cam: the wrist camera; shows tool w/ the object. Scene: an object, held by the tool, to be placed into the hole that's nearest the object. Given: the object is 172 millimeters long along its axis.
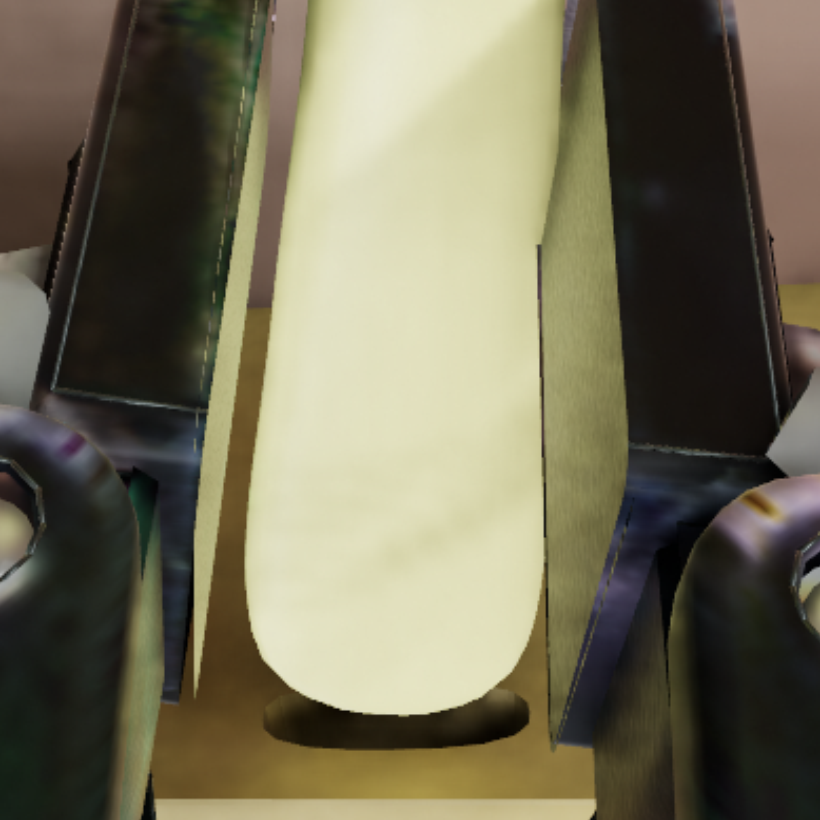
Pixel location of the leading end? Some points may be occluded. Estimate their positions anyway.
[382, 701]

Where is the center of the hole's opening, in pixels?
[394, 715]

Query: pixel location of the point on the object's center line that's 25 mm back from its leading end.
[397, 535]

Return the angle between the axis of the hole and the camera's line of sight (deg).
36

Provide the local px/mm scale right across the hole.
11.3

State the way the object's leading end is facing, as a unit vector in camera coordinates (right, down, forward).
[0.00, 0.72, 0.70]

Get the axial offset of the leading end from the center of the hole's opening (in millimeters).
4

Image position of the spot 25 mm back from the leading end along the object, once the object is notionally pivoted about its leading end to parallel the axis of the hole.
[352, 500]

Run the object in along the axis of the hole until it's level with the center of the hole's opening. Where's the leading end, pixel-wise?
[386, 733]

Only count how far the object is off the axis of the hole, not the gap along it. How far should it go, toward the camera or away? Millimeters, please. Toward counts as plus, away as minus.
-2 mm

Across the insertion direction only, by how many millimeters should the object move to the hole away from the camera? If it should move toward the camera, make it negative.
+2 mm

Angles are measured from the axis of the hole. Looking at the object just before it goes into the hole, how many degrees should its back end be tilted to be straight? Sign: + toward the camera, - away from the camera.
-9°

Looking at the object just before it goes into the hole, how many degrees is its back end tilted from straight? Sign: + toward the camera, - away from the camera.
+9°

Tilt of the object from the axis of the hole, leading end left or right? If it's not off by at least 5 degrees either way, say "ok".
Left
